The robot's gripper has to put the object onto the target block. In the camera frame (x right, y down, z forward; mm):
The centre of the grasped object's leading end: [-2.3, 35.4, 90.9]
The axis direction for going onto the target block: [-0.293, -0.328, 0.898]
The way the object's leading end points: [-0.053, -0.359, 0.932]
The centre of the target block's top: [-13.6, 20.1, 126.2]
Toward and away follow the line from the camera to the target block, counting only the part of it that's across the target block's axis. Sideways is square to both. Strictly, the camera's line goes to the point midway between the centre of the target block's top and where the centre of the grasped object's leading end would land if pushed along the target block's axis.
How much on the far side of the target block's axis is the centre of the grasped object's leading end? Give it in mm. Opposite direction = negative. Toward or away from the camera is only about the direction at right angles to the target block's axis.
2.0

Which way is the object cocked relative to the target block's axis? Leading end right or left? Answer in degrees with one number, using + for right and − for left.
14

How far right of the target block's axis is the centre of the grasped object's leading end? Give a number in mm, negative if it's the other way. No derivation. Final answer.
-1.1
